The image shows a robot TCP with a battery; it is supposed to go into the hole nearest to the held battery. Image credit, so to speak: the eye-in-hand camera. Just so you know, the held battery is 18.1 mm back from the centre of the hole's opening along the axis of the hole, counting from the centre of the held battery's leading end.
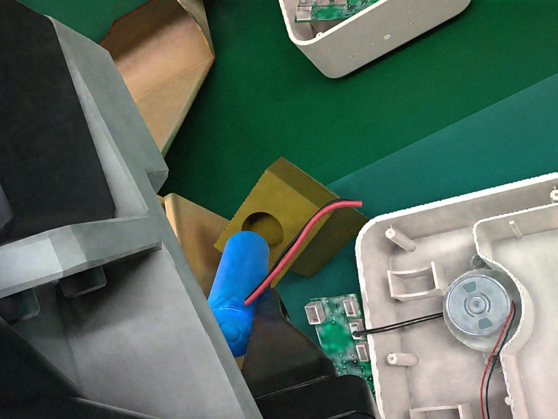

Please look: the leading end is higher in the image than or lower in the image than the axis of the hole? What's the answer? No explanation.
lower
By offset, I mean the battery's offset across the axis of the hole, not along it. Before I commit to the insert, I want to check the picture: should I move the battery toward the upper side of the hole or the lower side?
Move it toward the upper side in the picture.
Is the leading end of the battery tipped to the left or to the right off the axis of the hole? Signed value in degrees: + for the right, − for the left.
-14
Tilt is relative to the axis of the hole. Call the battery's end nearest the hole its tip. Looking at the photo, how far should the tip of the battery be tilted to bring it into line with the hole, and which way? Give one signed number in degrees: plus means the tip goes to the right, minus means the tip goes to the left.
14°
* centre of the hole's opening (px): [262, 232]
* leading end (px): [247, 251]
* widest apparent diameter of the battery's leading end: 45 px
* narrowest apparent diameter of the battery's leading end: 41 px
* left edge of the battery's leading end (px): [224, 251]
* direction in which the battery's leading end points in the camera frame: [0.02, -0.30, 0.95]
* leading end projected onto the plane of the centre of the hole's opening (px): [260, 235]
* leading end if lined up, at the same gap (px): [249, 248]
